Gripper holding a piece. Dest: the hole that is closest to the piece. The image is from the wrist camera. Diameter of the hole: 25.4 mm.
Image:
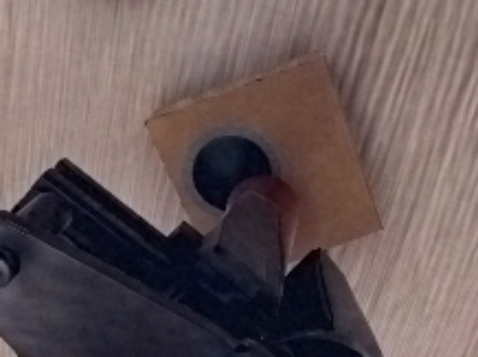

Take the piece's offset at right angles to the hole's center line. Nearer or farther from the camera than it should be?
farther
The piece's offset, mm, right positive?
11.0 mm
